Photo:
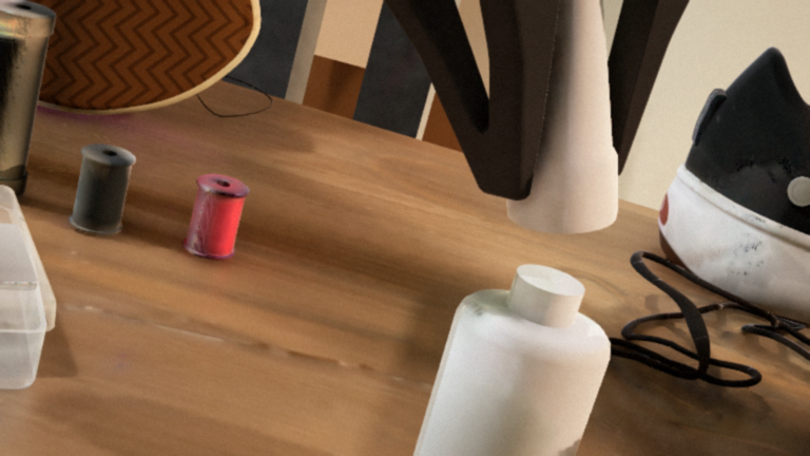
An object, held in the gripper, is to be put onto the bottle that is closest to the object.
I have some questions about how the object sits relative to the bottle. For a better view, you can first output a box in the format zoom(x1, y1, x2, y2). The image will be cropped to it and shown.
zoom(380, 0, 800, 420)
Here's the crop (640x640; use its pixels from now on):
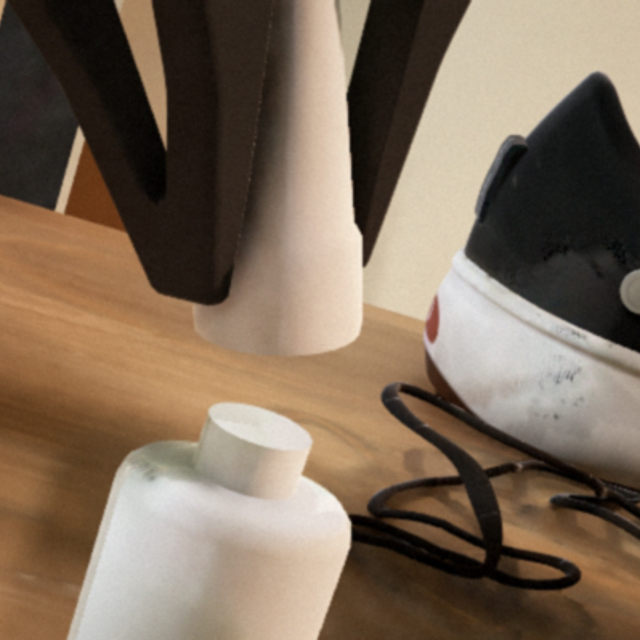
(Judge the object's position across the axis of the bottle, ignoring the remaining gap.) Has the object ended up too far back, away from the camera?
Yes
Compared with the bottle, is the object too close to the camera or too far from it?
Too far
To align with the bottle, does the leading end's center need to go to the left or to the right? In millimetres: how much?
2.2 mm right
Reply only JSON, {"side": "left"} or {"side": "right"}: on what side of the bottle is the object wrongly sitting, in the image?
{"side": "left"}
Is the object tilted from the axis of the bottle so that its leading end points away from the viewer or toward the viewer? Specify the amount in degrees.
4° away
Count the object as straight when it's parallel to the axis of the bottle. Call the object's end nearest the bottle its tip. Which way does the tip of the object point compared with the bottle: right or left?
Right
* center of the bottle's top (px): (260, 425)
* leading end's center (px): (276, 327)
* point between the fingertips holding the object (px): (261, 282)
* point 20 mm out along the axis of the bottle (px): (302, 299)
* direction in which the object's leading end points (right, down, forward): [0.00, 0.94, 0.34]
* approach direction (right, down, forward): [-0.26, 0.91, 0.33]
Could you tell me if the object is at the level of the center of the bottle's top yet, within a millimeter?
no
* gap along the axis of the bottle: 14.4 mm
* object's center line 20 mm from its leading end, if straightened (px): (319, 197)
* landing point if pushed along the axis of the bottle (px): (247, 417)
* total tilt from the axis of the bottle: 15°
